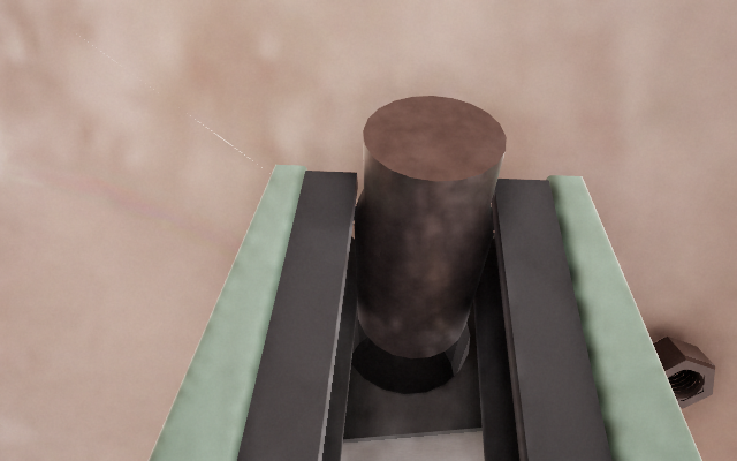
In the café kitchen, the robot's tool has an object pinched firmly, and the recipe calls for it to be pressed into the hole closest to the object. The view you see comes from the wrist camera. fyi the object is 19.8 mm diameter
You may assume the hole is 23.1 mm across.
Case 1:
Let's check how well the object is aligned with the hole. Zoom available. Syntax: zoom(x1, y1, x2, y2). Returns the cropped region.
zoom(190, 71, 580, 461)
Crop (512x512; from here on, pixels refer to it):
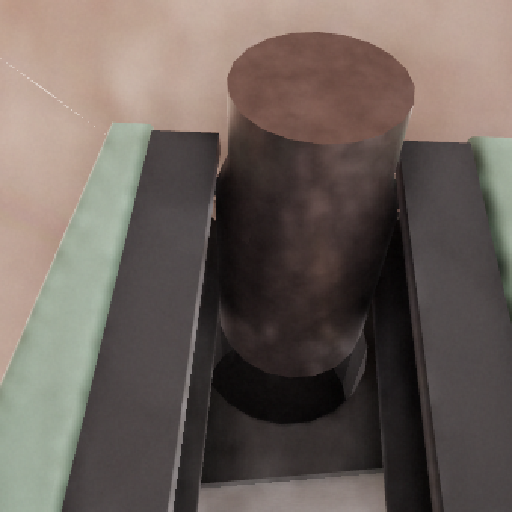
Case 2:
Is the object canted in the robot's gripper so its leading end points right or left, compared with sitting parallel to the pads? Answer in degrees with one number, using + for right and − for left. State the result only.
-1
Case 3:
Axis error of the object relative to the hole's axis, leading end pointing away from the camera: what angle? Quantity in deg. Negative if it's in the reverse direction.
-1
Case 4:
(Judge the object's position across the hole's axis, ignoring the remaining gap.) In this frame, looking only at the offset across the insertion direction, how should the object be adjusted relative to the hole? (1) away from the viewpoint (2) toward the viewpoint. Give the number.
2
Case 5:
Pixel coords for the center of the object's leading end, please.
(290, 310)
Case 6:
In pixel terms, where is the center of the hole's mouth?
(282, 340)
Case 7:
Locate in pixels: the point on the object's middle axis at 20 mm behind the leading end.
(303, 214)
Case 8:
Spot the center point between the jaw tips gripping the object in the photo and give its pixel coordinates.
(301, 209)
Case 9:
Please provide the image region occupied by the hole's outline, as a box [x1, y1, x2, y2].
[198, 271, 367, 424]
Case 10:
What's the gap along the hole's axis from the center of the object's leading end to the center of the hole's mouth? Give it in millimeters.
3 mm
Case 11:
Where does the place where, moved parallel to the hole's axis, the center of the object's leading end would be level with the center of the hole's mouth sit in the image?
(289, 321)
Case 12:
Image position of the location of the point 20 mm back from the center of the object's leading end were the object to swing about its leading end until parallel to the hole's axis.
(303, 216)
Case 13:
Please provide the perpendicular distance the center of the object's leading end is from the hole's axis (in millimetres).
3
